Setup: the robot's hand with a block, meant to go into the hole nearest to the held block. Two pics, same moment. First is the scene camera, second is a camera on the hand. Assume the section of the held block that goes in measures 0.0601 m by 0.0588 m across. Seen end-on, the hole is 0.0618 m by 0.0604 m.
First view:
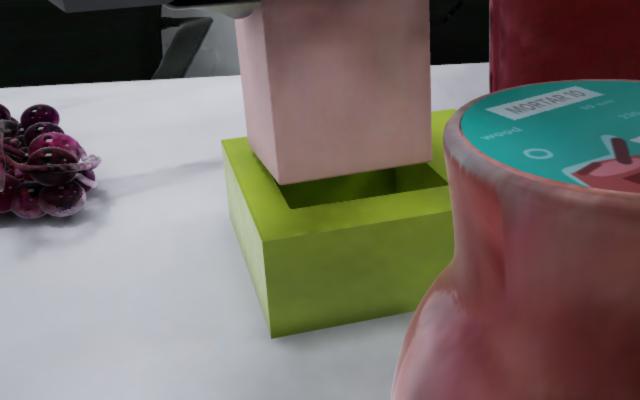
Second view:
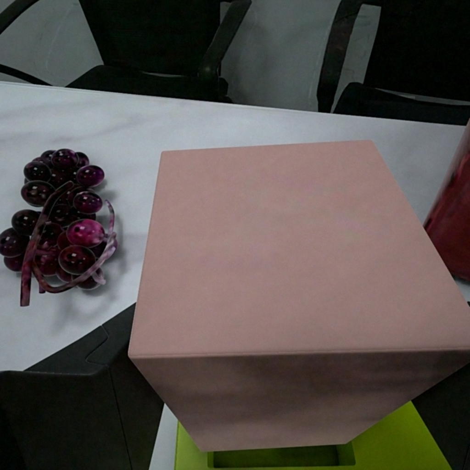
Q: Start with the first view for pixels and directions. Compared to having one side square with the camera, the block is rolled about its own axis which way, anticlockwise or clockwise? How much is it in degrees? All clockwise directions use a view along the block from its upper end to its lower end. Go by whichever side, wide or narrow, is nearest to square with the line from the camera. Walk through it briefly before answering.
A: Across its lower end, its midline runs from x=261, y=164 to x=403, y=142
Square to the camera, that would run from x=260, y=158 to x=409, y=148
So it's rolled about 16° anticlockwise
=> 16° anticlockwise
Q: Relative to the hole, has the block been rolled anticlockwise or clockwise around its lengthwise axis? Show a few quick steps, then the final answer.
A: Across its lower end, its midline runs from x=261, y=164 to x=403, y=142
Matched to the hole, that would run from x=261, y=163 to x=404, y=143
So it's rolled about 2° anticlockwise
=> anticlockwise
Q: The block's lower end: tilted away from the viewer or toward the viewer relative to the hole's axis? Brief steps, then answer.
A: If it were straight, the block would be seen about 69° from end-on
It's seen about 73° from end-on
Its upper end leans 73 - 69 = 4° away from the viewer, so its lower end points toward the viewer
=> toward
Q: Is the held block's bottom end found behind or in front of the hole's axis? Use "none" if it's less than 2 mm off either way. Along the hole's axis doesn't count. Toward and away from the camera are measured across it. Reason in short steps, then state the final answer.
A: Lower end at x=334, y=153, hole at x=348, y=167
Gap along the axis ≈ 4.9 mm
Pushed straight in, it lands at x=335, y=164
Its miss has a component of 3.6 px away from the viewer
Scale that way ≈ 0.95 px/mm
Offset = 3.6 / 0.95 = 3.8 mm
=> behind
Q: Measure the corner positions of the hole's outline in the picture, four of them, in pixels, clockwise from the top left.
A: x=259, y=152, x=395, y=133, x=450, y=185, x=289, y=210
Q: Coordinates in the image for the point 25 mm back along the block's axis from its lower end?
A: x=330, y=92
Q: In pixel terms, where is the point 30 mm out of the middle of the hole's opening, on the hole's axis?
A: x=345, y=95
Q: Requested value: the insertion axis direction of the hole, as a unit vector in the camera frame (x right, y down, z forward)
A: [0.05, 0.90, 0.42]
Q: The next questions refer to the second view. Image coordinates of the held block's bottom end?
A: x=264, y=373
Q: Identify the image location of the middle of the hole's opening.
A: x=274, y=387
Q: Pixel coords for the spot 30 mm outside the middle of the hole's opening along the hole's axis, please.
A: x=279, y=371
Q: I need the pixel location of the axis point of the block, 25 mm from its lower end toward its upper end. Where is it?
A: x=267, y=353
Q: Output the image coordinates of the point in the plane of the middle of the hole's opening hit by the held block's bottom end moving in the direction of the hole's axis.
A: x=264, y=376
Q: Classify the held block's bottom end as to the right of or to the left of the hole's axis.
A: left
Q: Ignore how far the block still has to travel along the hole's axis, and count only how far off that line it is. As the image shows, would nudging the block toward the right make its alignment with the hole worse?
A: No
